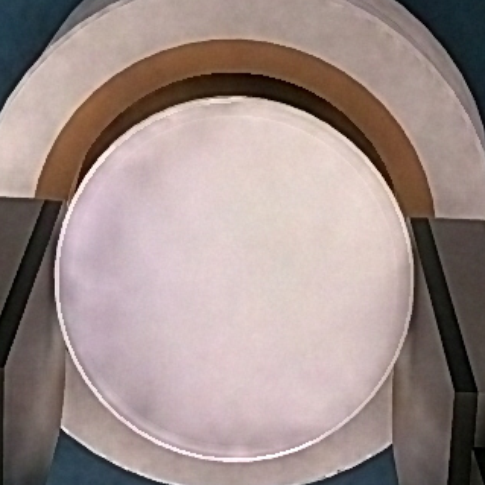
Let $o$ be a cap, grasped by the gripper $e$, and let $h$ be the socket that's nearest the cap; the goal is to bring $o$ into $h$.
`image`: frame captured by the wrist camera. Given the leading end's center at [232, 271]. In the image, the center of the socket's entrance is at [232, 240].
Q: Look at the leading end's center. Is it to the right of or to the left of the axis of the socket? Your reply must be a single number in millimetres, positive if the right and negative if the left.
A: 0.3
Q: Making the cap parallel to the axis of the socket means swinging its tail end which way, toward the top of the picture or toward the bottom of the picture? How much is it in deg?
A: 13° down
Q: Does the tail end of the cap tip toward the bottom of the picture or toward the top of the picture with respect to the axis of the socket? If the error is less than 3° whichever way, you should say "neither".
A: Up
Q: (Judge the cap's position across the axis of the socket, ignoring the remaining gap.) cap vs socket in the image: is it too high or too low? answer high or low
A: high
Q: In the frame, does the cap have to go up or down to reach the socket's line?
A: It has to go down in the frame.
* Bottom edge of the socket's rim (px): [231, 405]
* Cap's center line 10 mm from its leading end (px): [233, 274]
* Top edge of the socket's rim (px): [232, 72]
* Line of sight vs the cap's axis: 2°
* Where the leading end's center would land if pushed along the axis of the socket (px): [235, 234]
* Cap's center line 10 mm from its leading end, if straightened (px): [229, 302]
